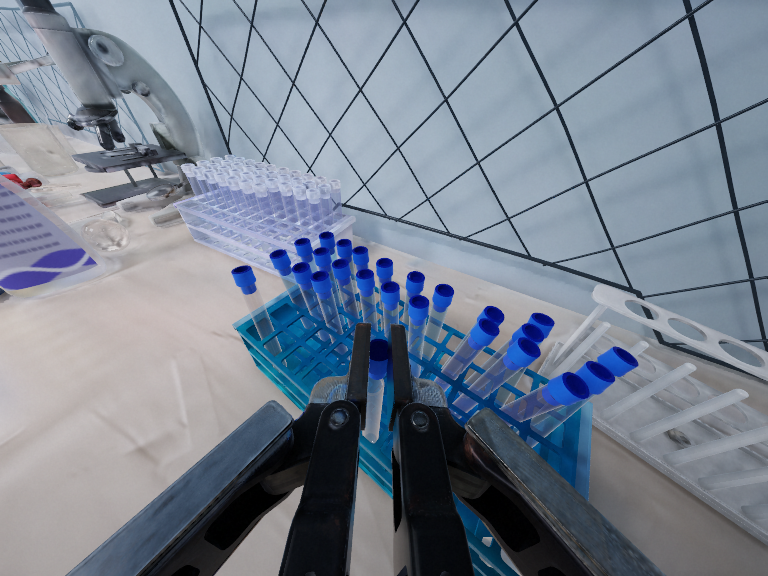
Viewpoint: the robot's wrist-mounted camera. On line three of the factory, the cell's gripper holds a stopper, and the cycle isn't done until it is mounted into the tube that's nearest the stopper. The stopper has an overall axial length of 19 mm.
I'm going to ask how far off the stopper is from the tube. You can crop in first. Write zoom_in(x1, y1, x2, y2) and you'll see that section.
zoom_in(340, 320, 440, 420)
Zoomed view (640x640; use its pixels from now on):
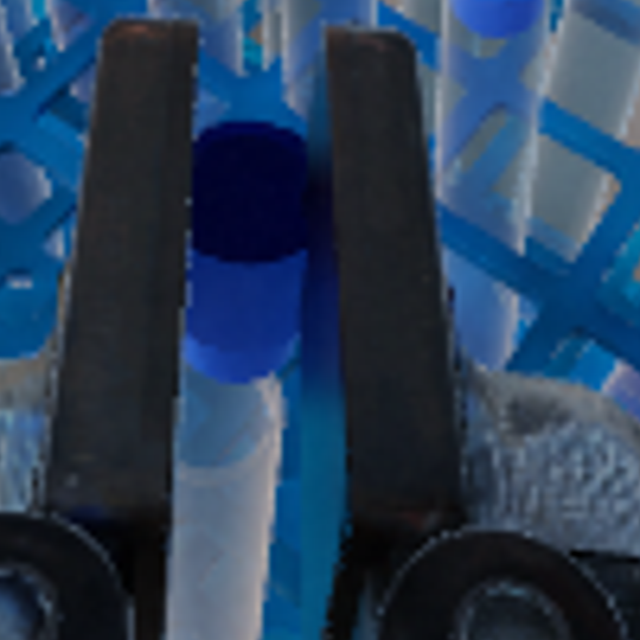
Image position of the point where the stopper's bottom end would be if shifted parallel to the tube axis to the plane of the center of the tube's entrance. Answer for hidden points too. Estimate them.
(235,347)
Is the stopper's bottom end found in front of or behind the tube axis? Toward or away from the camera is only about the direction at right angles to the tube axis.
Behind
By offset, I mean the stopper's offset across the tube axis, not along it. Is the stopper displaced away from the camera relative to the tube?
Yes
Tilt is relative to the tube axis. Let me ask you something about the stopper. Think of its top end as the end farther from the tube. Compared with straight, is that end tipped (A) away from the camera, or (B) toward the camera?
A
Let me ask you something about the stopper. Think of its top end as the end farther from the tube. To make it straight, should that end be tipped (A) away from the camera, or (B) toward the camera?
B
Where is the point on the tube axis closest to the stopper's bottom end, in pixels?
(210,392)
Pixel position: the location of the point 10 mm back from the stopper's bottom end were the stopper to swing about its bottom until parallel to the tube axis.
(240,268)
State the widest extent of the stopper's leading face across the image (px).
123
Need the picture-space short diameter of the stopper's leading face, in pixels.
110
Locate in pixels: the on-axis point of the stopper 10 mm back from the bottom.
(242,260)
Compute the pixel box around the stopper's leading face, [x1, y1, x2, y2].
[174, 280, 298, 390]
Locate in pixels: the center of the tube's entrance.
(210,406)
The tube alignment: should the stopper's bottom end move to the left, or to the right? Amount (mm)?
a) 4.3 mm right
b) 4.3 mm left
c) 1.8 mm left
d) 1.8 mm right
c
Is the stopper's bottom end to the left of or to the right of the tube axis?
Right
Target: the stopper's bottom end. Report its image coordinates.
(236,333)
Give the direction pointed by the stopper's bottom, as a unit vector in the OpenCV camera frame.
[-0.06, 0.79, 0.61]
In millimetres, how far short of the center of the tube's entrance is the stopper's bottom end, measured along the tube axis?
2.3 mm
